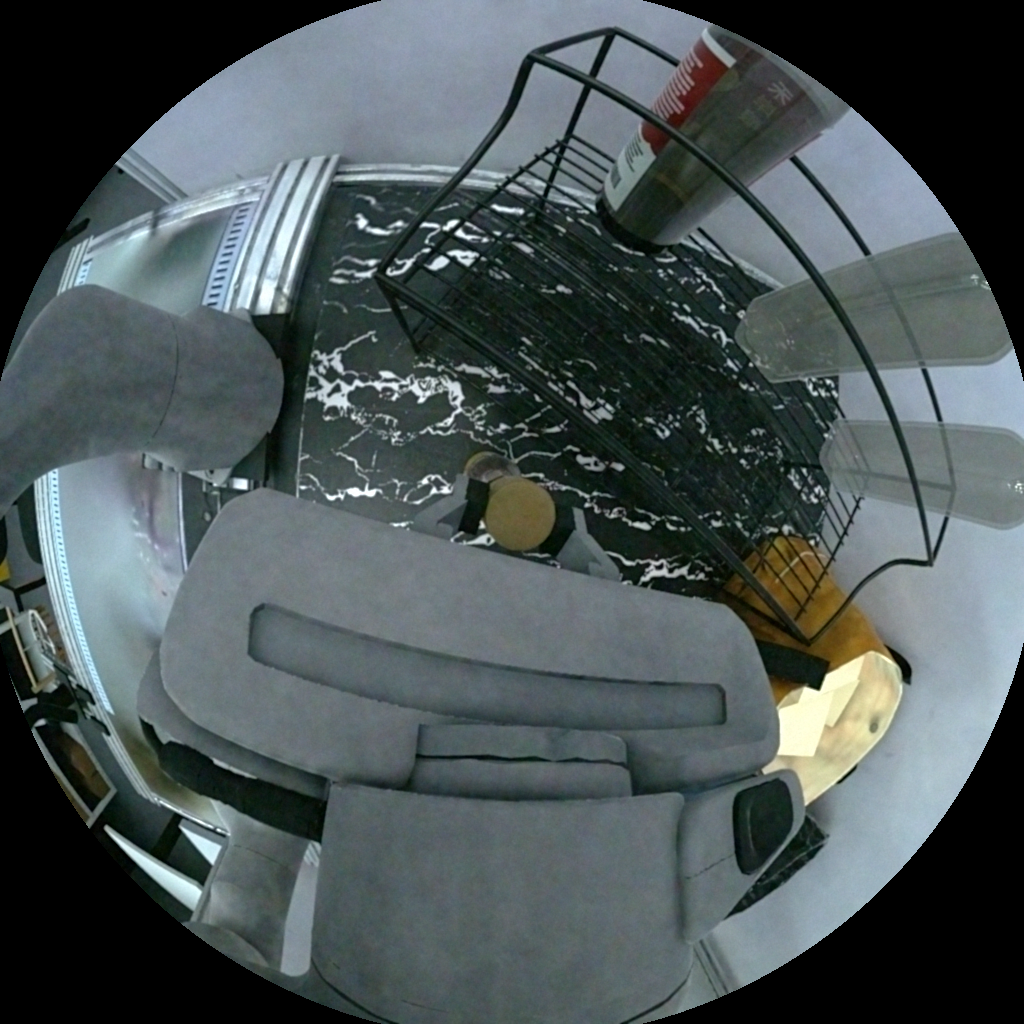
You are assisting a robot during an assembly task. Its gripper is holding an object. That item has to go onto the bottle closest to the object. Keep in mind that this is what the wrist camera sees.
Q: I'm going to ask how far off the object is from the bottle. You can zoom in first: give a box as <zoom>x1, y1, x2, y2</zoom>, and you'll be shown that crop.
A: <zoom>440, 450, 560, 570</zoom>
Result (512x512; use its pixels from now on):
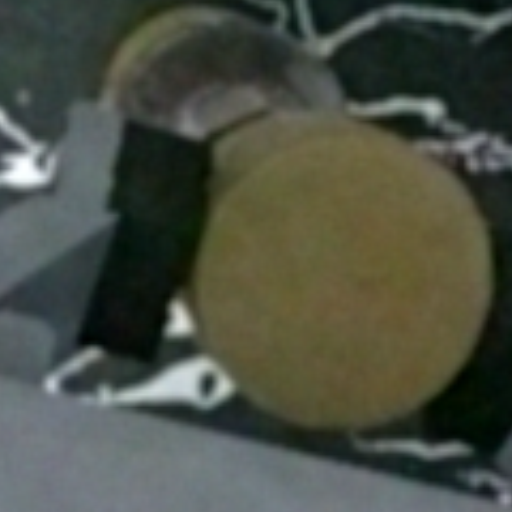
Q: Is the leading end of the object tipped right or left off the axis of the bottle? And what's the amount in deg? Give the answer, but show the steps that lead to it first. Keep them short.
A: Leading end at [300, 244]
20 mm back along its center line: [334, 273]
If it were straight, that would be at [324, 279]
The difference has a component of 11.0 px right
At about 10.16 px/mm, that's 11.0 / 10.16 = 1.1 mm
Its rear end leans asin(1.1 / 20) = 3° that way, so its leading end points left
Answer: Left, 3°
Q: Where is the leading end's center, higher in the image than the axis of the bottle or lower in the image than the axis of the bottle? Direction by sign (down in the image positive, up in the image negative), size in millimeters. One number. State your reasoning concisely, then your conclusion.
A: Leading end at [300, 244], bottle at [262, 192]
Gap along the axis ≈ 26.4 mm
Pushed straight on, it lands at [275, 209]
Its miss has a component of 17.7 px down in the image
Scale that way ≈ 7.82 px/mm
Offset = 17.7 / 7.82 = 2.3 mm
Answer: 2.3
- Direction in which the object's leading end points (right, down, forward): [-0.17, -0.15, 0.97]
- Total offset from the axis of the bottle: 2.8 mm
